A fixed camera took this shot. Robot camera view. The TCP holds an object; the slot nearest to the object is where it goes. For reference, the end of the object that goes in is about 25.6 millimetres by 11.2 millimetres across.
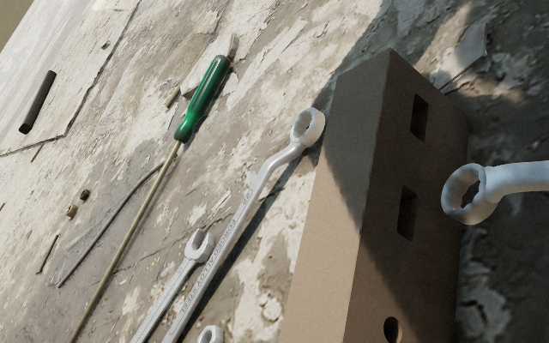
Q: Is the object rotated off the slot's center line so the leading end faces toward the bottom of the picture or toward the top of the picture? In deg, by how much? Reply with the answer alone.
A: 6.6° down

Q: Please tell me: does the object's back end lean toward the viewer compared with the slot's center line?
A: Yes

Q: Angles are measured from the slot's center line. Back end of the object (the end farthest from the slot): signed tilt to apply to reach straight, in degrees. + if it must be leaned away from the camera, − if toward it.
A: 2.9°
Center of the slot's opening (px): (407, 213)
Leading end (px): (447, 204)
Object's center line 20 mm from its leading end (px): (483, 188)
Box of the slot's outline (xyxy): [396, 183, 418, 243]
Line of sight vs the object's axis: 55.2°
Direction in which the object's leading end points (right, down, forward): [-0.56, 0.38, 0.73]
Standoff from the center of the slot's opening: 20.9 mm
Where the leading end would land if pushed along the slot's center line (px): (411, 214)
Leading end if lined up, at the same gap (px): (444, 202)
